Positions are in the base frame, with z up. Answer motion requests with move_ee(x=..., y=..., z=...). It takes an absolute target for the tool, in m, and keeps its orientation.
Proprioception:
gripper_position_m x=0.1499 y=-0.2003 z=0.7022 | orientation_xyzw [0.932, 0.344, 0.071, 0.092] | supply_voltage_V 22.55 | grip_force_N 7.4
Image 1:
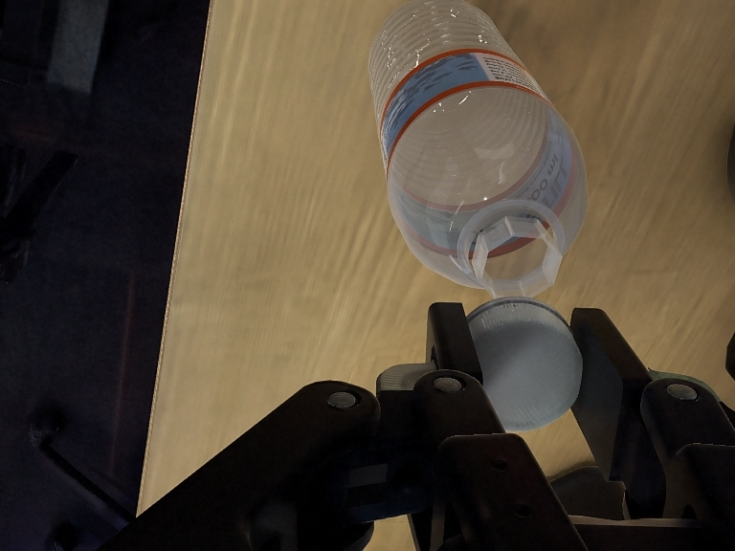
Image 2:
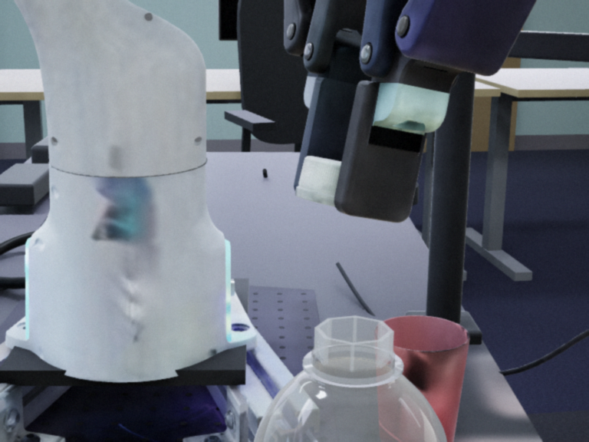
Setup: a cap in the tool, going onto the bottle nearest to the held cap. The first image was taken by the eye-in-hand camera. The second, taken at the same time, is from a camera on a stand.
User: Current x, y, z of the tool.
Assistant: x=0.1499 y=-0.2003 z=0.7022

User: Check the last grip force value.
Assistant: 7.4 N

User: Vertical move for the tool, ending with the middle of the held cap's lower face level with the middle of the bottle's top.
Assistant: move_ee(x=0.1499, y=-0.2003, z=0.6660)

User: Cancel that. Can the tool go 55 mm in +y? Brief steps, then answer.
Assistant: Now at x=0.1499 y=-0.2003 z=0.7022
Move by x=0.0000 y=0.0550 z=0.0000
x: 0.1499 + 0.0000 = 0.1499
y: -0.2003 + 0.0550 = -0.1453
z: 0.7022 + 0.0000 = 0.7022
Answer: move_ee(x=0.1499, y=-0.1453, z=0.7022)
